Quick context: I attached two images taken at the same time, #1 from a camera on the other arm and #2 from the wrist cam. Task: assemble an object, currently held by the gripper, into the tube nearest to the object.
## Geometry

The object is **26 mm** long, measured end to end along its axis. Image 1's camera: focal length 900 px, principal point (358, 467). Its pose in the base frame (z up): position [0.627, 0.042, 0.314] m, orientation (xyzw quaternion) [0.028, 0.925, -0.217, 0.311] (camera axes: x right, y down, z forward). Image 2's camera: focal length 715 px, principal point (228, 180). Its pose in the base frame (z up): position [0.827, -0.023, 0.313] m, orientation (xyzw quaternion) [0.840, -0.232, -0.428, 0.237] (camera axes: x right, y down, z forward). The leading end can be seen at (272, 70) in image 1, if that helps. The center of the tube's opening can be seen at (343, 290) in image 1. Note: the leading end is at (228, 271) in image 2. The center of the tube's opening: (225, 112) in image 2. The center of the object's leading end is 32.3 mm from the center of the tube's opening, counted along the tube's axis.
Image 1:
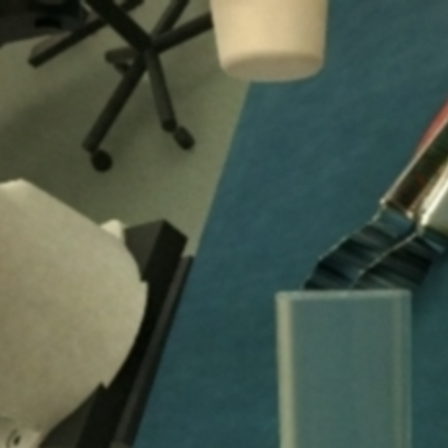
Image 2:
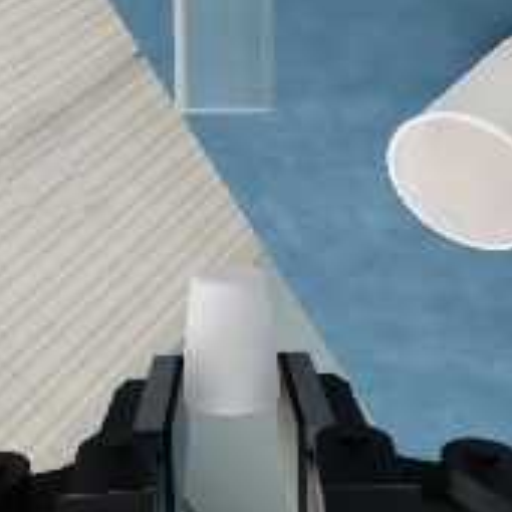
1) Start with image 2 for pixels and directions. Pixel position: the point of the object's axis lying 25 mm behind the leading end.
(230, 389)
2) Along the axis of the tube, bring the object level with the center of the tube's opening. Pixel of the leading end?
(226, 113)
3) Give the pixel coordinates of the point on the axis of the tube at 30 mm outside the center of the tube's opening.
(226, 250)
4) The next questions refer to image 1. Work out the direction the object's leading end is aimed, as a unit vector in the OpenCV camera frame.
[0.03, 0.98, 0.19]
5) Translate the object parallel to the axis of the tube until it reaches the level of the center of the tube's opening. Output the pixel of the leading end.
(279, 291)
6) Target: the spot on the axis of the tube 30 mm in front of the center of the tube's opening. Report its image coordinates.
(339, 85)
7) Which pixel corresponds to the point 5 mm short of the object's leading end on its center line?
(270, 34)
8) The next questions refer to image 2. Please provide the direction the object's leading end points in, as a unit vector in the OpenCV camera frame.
[-0.02, -0.99, -0.10]
